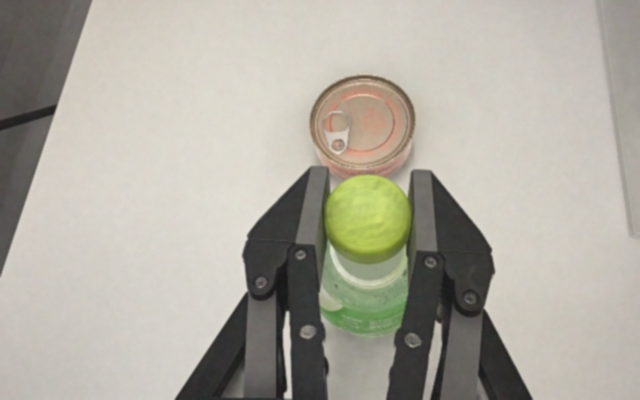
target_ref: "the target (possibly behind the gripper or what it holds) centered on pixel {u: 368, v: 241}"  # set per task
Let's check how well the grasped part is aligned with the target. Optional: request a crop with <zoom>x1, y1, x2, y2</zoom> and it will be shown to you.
<zoom>300, 150, 460, 310</zoom>
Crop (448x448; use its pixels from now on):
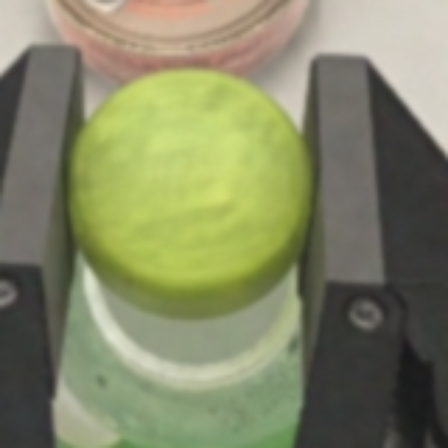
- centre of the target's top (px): (193, 254)
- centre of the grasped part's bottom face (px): (189, 205)
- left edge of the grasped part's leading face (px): (71, 209)
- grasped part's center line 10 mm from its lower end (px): (188, 178)
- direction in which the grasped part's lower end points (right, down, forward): [0.11, 0.39, 0.91]
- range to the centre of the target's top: 15.8 cm
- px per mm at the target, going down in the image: 7.5

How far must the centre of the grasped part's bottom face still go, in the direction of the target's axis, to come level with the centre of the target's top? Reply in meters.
Unclear when looking along the axis: about 0.0000 to 0.0060 m. A look from the side would settle it.
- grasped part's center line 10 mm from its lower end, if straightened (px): (187, 184)

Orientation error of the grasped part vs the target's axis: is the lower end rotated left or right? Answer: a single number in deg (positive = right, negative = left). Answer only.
0

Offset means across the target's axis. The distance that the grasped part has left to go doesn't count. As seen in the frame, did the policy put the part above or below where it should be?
Above

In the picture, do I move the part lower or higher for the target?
Move it lower in the picture.

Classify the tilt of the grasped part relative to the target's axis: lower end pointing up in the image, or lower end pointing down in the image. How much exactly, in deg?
down, 5°

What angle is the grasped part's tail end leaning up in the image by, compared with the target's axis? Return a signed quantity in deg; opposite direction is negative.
5
